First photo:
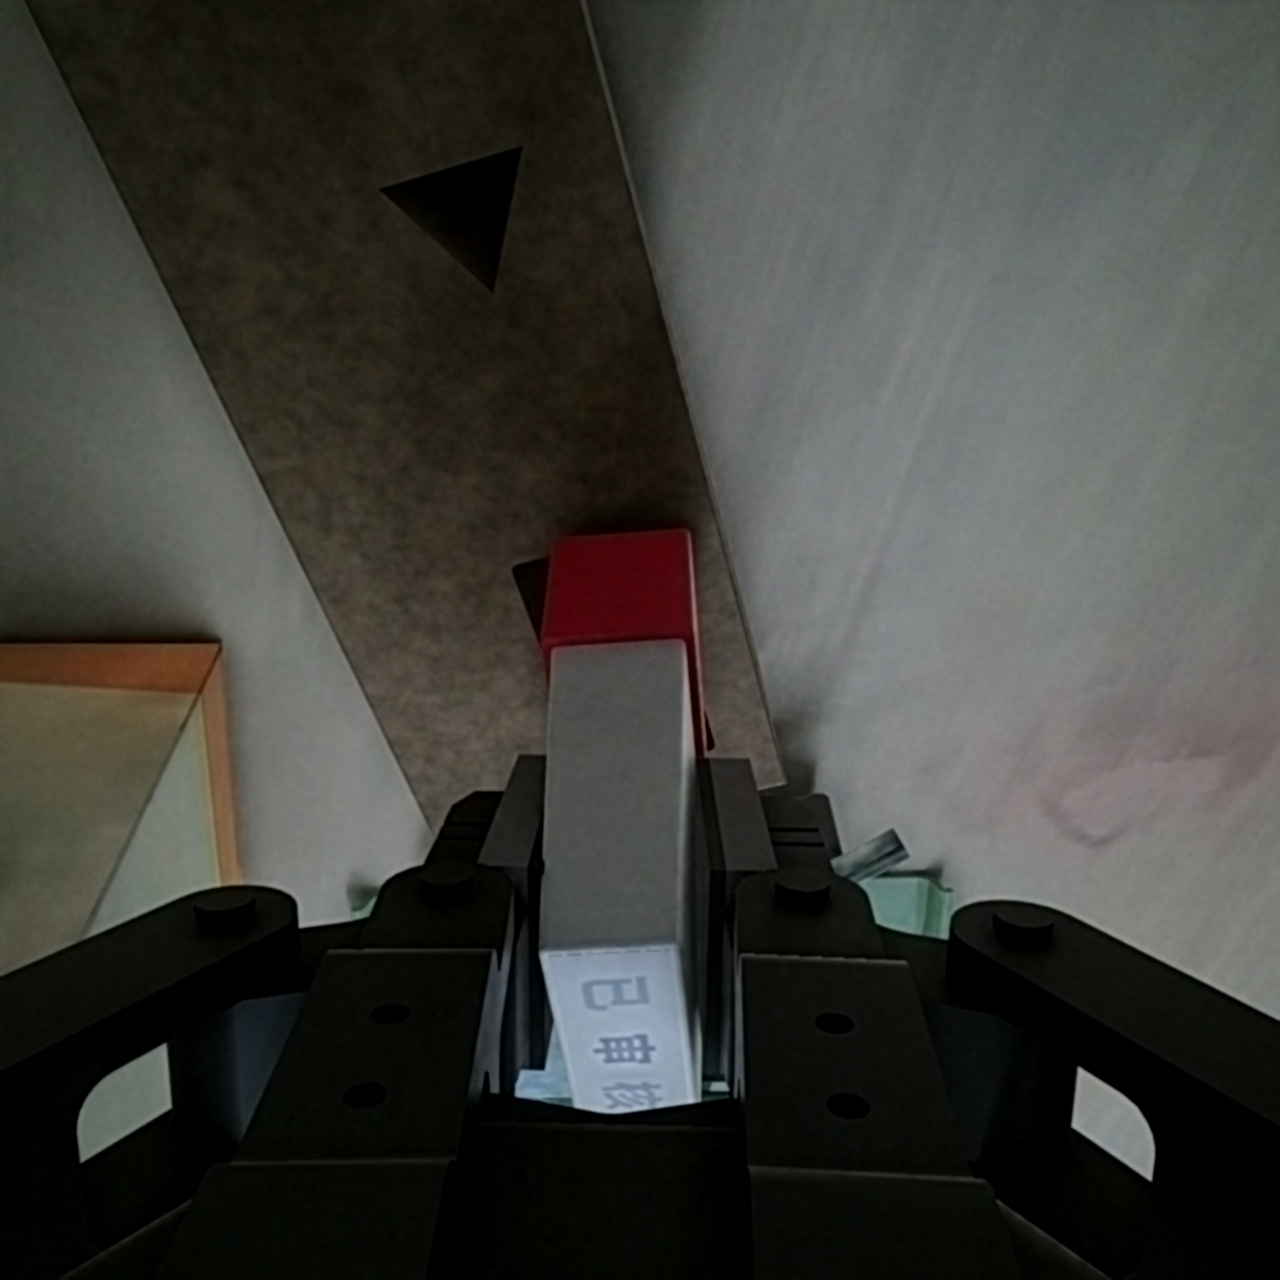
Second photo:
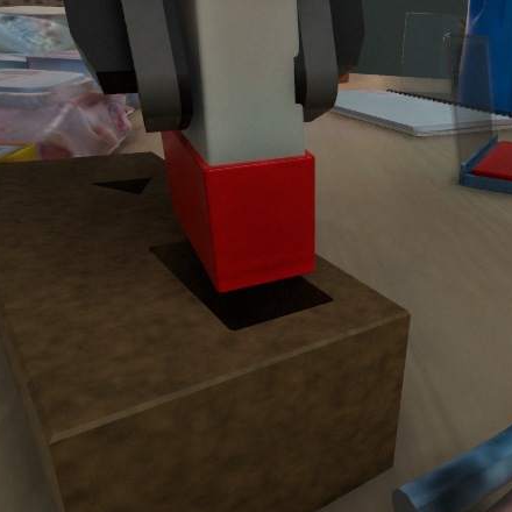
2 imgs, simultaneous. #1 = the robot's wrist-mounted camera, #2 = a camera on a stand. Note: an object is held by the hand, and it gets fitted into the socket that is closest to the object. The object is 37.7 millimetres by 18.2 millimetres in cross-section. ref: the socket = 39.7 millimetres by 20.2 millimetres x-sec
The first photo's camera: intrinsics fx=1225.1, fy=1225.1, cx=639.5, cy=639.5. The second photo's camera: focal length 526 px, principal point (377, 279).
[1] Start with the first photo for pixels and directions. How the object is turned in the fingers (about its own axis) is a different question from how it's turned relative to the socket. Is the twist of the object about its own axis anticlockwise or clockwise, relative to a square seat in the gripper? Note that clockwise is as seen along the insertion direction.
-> Anticlockwise

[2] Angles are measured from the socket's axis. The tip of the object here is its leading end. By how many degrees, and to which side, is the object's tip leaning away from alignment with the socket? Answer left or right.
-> 4 degrees, right

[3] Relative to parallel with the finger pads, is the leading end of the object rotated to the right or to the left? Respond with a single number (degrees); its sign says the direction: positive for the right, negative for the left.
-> -1

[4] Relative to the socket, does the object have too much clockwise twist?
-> Yes.

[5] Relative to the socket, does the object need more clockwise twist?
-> No.

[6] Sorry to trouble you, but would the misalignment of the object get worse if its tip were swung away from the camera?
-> No

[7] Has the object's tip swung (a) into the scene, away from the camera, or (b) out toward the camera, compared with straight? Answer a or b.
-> b

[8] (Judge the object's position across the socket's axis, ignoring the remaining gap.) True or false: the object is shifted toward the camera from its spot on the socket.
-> True

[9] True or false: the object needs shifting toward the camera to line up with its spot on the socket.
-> False

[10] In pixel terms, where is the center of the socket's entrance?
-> (618, 662)

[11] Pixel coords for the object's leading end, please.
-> (633, 644)

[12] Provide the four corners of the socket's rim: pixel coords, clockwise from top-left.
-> (509, 566), (650, 529), (716, 749), (590, 779)

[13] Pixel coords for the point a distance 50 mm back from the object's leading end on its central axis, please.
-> (628, 931)

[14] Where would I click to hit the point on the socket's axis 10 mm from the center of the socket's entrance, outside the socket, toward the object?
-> (621, 703)

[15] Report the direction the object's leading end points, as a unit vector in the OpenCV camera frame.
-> [0.01, -0.62, 0.79]

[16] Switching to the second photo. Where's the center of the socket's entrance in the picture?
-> (234, 272)

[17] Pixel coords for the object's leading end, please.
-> (238, 237)

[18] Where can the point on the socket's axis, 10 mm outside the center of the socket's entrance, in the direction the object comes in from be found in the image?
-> (232, 223)

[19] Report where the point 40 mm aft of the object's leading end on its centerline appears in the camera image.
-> (218, 18)

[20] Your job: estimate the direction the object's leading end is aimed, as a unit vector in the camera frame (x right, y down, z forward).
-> [-0.06, 0.85, 0.52]

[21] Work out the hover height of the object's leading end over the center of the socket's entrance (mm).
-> 4.6 mm

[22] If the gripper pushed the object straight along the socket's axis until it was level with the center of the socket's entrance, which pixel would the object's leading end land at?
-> (238, 258)

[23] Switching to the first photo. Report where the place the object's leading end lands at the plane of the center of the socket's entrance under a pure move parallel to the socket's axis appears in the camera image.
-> (632, 626)

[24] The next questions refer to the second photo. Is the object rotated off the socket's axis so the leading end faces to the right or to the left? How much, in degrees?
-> Right, 2°
